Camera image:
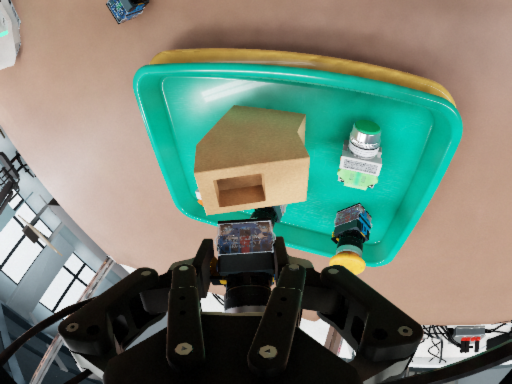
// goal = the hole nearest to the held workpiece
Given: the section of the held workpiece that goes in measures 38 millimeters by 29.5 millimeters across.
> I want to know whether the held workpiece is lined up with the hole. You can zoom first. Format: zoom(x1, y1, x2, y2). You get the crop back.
zoom(140, 110, 380, 350)
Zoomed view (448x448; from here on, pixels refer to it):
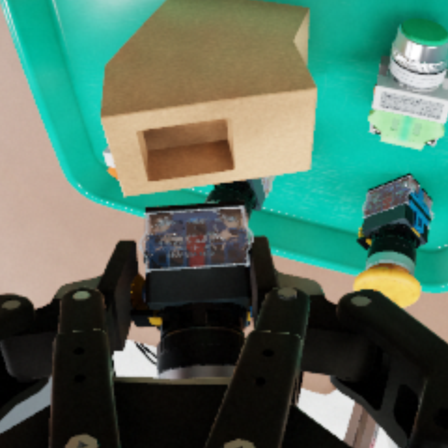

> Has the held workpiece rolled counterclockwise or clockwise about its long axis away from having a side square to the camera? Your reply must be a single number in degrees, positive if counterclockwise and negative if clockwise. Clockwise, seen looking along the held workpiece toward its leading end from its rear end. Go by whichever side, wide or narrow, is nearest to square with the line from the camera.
3

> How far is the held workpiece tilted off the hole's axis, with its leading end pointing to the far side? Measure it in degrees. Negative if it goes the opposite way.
-6

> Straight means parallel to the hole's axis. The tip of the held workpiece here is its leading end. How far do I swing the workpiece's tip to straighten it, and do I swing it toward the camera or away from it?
6°, away from the camera

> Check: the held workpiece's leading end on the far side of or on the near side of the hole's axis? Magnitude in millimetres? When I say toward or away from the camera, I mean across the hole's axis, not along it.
1.5 mm to the far side

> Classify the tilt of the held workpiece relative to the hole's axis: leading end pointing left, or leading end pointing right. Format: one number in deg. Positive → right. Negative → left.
4

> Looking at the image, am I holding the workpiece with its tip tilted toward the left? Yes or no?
No
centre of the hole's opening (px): (187, 151)
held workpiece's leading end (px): (197, 224)
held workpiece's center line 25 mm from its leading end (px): (200, 286)
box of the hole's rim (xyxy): [135, 117, 235, 182]
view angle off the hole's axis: 43 deg
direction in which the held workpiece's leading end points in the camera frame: [-0.06, -0.77, 0.64]
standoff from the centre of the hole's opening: 38.1 mm
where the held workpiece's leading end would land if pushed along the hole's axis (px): (188, 154)
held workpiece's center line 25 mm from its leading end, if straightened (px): (205, 282)
